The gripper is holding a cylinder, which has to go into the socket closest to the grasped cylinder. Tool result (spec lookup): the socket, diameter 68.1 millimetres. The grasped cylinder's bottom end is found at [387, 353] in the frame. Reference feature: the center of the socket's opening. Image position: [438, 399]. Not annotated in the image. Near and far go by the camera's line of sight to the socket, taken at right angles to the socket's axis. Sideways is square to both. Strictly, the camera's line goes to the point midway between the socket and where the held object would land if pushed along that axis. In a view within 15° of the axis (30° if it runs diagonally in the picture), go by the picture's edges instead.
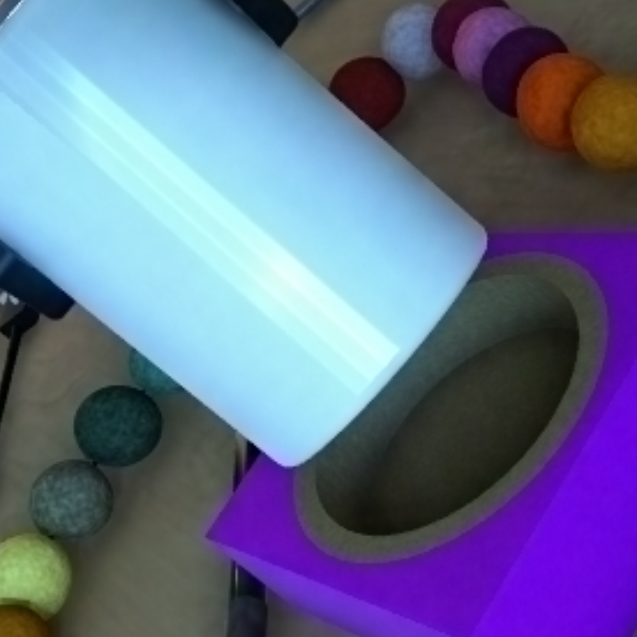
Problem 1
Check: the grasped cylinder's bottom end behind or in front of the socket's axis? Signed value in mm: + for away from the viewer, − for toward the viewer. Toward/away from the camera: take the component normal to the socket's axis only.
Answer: 0.8

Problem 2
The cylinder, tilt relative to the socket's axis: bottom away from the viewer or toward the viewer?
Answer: Toward

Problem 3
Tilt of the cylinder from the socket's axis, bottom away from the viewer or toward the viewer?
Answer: Toward
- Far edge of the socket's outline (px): [381, 342]
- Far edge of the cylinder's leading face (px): [379, 338]
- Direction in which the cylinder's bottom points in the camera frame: [0.76, 0.64, 0.08]
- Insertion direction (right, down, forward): [0.65, 0.59, 0.47]
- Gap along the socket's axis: 16.2 mm
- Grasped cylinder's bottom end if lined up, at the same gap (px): [391, 352]
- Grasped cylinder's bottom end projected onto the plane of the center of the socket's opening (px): [434, 399]
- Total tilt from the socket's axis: 23.8°
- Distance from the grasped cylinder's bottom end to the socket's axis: 1.0 mm
